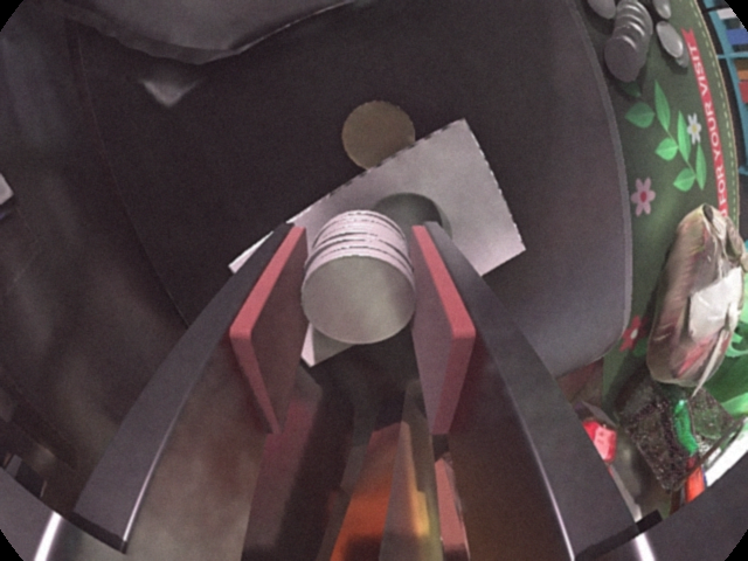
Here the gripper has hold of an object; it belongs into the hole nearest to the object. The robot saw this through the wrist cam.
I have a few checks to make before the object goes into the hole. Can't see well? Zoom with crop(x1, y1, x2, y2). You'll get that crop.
crop(280, 130, 560, 410)
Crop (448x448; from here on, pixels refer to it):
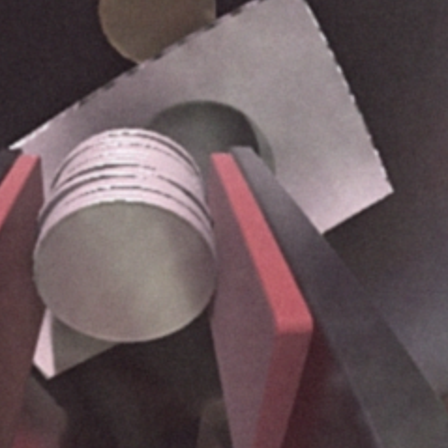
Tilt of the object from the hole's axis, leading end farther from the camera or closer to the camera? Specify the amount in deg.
Closer, 12 degrees
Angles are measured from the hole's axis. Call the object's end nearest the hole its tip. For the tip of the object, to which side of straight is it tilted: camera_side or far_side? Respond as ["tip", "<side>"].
["tip", "camera_side"]
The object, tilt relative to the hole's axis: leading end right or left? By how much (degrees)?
Right, 3 degrees
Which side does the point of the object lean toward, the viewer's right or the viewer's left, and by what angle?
The viewer's right, 3°
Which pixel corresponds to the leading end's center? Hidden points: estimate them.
[127, 197]
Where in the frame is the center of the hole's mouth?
[201, 175]
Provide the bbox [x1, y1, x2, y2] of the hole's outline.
[124, 100, 275, 244]
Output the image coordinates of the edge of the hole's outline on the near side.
[188, 99]
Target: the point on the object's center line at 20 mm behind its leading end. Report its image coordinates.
[123, 272]
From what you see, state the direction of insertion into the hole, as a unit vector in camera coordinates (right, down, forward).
[-0.02, -0.38, 0.92]
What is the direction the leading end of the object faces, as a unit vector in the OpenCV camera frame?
[-0.01, -0.58, 0.82]
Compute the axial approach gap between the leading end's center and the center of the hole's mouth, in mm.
7.2 mm
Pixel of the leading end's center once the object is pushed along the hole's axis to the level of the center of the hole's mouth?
[128, 185]
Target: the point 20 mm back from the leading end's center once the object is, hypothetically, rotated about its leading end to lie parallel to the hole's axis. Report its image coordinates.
[124, 243]
